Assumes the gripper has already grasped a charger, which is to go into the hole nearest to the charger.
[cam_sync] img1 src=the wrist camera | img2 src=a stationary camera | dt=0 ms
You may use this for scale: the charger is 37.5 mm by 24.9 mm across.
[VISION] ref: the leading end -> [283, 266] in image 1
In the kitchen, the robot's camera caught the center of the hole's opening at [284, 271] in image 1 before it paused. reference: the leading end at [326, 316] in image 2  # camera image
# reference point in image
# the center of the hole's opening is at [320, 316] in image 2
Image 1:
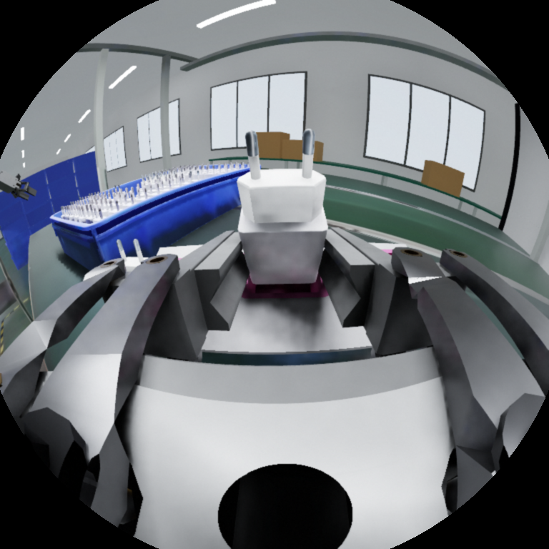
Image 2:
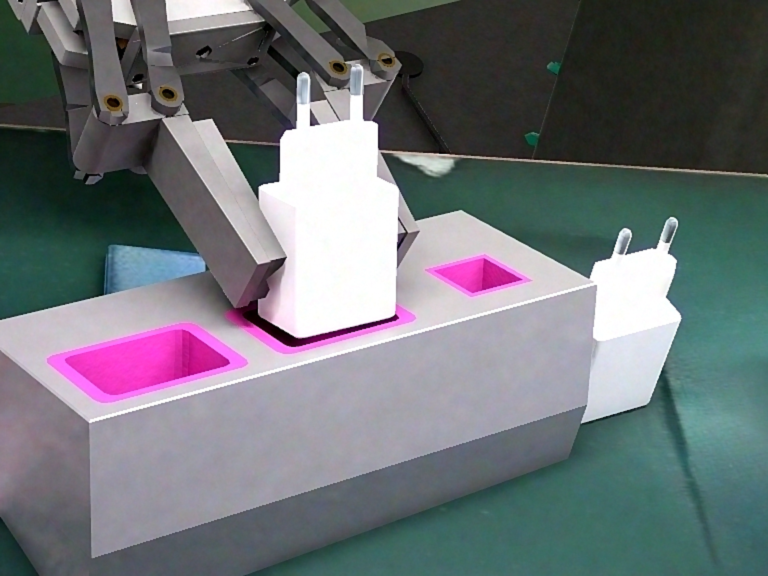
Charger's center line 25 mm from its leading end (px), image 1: [283, 238]
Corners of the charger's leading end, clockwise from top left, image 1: [253, 251], [312, 249], [316, 283], [251, 285]
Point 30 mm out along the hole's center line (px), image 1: [285, 234]
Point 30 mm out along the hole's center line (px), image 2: [323, 227]
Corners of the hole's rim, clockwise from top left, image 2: [238, 313], [349, 285], [403, 318], [290, 348]
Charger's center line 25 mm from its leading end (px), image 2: [327, 240]
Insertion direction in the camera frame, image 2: [-0.04, 0.91, 0.41]
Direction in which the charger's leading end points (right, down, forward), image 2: [-0.02, 0.94, 0.35]
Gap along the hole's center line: 1.0 mm
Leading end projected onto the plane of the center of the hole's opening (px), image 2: [326, 319]
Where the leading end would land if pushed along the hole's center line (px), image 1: [283, 267]
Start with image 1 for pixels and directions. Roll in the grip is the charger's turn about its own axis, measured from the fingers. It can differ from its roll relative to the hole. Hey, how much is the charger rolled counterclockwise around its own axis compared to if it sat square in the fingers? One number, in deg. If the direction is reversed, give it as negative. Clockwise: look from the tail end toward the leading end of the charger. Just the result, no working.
0
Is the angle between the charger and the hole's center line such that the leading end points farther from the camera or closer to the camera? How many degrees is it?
3 degrees farther
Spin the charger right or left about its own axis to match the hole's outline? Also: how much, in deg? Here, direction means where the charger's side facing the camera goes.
1 degree right
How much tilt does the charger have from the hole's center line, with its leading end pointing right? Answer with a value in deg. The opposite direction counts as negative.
1
